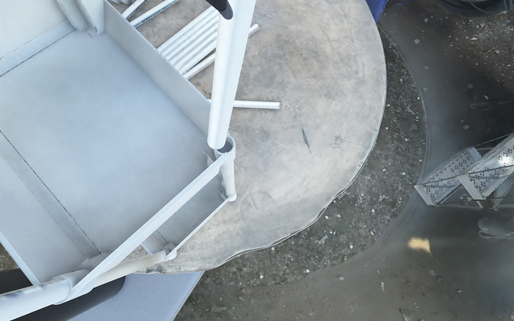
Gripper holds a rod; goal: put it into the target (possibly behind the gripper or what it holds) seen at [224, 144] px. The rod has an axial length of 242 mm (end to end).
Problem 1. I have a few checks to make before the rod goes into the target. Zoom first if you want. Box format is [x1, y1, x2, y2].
[170, 90, 270, 190]
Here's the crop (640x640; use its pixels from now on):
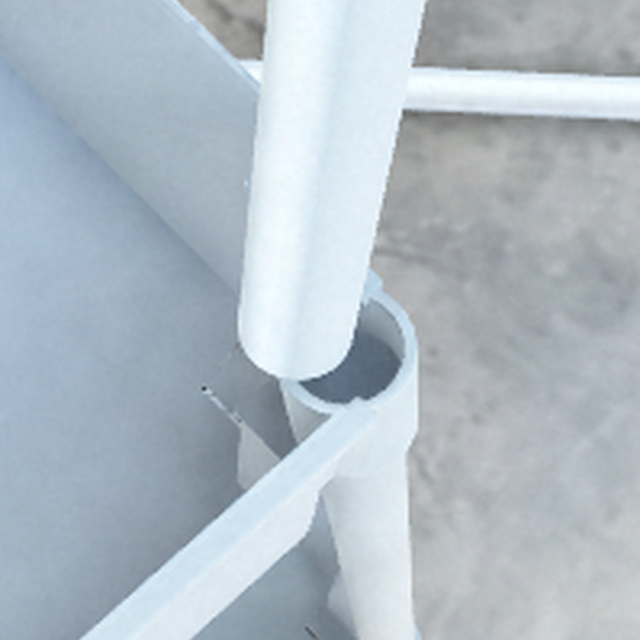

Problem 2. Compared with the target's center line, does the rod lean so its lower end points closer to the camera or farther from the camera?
closer

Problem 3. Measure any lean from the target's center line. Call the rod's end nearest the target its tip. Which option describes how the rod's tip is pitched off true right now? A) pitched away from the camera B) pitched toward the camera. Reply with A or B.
B

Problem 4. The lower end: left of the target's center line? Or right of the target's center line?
left

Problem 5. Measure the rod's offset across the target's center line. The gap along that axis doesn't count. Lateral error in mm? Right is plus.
-6 mm

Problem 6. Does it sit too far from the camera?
Yes.

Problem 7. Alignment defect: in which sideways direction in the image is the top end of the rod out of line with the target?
Right
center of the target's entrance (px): (345, 347)
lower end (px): (295, 331)
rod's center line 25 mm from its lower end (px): (312, 221)
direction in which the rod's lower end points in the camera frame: [-0.21, 0.43, 0.88]
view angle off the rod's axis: 30°
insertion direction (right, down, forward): [-0.07, 0.26, 0.96]
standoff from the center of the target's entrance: 4 mm
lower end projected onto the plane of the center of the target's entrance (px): (297, 341)
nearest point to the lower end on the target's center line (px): (343, 337)
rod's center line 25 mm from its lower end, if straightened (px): (278, 256)
